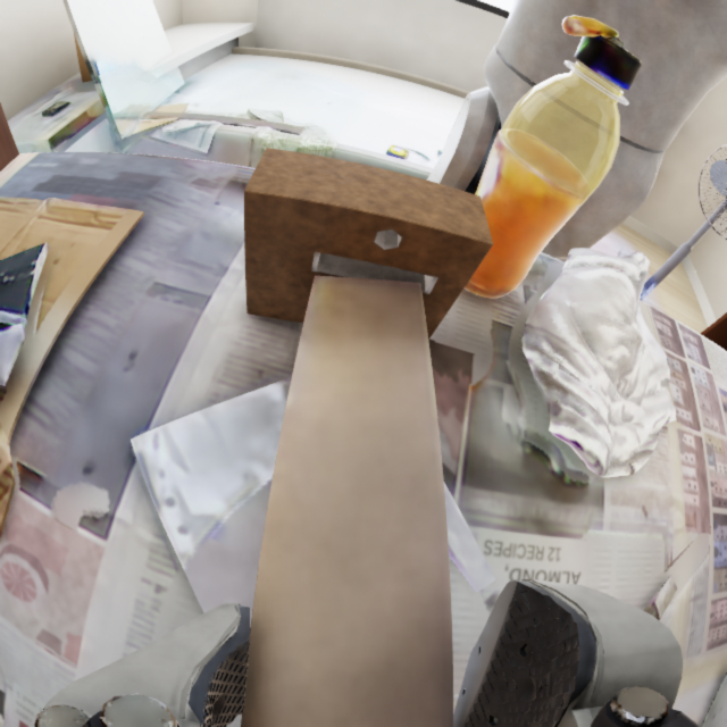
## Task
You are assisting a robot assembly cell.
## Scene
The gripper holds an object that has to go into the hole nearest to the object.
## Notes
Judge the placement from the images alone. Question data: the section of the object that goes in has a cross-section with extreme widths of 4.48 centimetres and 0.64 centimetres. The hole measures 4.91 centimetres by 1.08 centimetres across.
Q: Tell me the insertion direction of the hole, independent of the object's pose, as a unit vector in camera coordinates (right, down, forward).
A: [0.06, -0.87, 0.50]
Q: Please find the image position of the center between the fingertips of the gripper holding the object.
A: (361, 641)
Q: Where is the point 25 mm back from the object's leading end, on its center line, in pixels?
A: (366, 322)
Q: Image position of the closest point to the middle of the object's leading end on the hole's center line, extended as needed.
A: (374, 279)
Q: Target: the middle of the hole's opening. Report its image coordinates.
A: (375, 273)
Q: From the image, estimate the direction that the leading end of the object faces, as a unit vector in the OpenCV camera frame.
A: [0.03, -0.73, 0.68]
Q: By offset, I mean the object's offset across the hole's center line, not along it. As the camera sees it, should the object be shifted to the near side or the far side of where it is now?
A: the near side
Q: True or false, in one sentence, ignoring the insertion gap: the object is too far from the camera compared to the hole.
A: True, it is too far from the camera.
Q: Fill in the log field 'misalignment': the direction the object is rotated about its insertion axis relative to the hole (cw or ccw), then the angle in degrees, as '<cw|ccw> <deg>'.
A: ccw 8.7
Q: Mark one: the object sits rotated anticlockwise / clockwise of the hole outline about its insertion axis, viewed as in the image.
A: anticlockwise
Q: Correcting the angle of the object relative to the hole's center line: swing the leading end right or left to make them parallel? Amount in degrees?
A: 1.2° right
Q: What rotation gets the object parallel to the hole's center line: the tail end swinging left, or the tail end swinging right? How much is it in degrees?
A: 1.2° left
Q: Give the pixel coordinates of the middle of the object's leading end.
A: (367, 283)
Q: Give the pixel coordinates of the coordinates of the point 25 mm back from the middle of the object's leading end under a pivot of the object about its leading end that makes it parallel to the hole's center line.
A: (364, 332)
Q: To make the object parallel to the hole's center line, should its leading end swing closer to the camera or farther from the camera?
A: Closer
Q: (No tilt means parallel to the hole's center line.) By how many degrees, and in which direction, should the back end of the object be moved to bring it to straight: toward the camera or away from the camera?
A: 13.3°, away from the camera
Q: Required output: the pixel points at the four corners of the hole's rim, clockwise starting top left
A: (319, 253), (434, 277), (425, 292), (316, 271)
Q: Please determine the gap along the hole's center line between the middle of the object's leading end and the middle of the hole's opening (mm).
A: 4
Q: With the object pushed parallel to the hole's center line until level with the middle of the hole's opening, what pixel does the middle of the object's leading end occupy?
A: (368, 277)
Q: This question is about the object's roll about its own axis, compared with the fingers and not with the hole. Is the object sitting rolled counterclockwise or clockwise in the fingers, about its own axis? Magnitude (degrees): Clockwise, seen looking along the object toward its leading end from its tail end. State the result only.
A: 2.5° counterclockwise
